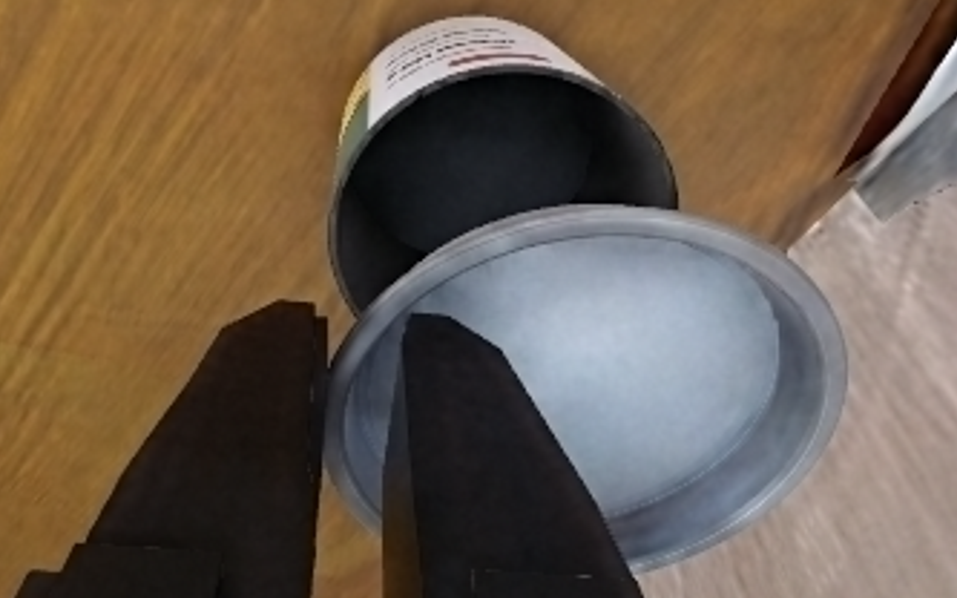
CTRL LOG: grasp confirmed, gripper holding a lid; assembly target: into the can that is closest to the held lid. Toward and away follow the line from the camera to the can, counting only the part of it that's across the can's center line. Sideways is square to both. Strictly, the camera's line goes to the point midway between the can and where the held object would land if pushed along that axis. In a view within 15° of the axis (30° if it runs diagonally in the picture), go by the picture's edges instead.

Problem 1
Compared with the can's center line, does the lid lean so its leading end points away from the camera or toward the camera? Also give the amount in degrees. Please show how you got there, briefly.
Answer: If it were straight, the lid would be seen about 41° from end-on
It's seen about 48° from end-on
Its rear end leans 48 - 41 = 7° away from the camera, so its leading end points toward the camera
=> Toward, 7°
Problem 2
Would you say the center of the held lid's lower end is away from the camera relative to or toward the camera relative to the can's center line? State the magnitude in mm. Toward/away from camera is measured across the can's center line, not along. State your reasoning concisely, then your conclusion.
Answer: Leading end at x=563, y=383, can at x=503, y=237
Gap along the axis ≈ 35.7 mm
Pushed straight in, it lands at x=514, y=260
Its miss has a component of 25.6 px away from the camera
Scale that way ≈ 4.75 px/mm
Offset = 25.6 / 4.75 = 5.4 mm
=> Away, 5.4 mm
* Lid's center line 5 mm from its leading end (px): x=572, y=412
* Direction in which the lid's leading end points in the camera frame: [-0.02, -0.48, 0.88]
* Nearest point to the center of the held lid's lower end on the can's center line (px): x=548, y=354
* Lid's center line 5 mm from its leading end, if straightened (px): x=572, y=408
